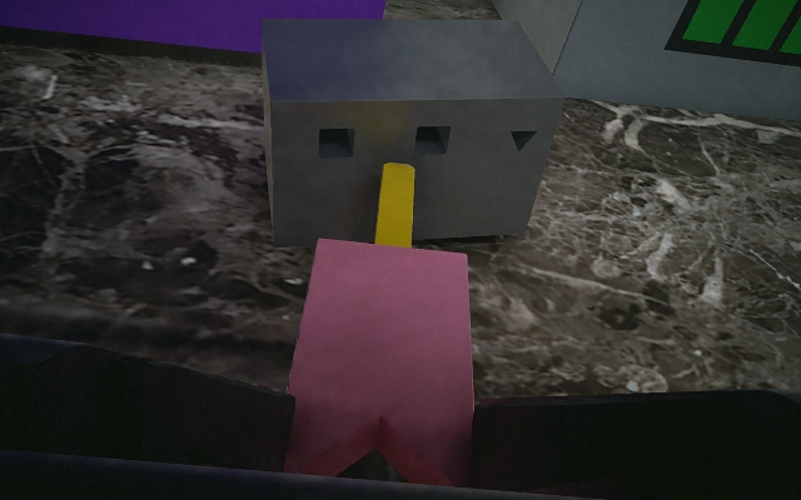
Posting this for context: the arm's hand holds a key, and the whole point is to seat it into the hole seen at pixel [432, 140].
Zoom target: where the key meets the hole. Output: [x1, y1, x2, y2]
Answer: [260, 90, 470, 300]
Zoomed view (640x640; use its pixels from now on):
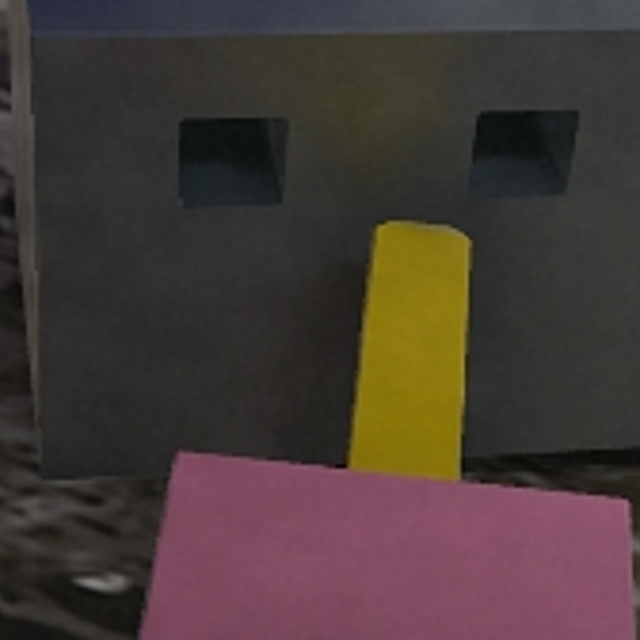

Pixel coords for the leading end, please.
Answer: [418, 249]

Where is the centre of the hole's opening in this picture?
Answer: [522, 154]

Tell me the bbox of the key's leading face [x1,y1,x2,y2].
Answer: [375, 211, 462, 286]

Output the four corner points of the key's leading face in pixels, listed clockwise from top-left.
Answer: [383, 211], [462, 220], [453, 286], [375, 277]

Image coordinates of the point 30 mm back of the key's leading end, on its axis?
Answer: [398, 510]

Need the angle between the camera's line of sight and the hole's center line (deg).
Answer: 38°

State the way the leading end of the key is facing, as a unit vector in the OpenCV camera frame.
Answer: [0.04, -0.63, 0.78]

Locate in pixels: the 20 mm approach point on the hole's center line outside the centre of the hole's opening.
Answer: [586, 326]

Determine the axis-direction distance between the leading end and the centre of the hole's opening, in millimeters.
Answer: 5.9 mm

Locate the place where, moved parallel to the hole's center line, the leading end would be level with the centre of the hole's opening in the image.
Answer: [404, 200]

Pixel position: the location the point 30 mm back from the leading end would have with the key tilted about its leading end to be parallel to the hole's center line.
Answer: [505, 539]

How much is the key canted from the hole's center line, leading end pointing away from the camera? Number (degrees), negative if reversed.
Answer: +9

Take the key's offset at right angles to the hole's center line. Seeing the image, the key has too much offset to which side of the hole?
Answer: The left

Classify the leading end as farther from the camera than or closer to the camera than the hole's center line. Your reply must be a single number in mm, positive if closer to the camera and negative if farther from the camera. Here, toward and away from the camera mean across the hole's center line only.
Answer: -0.5

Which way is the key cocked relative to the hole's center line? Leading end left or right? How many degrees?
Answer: Right, 11°
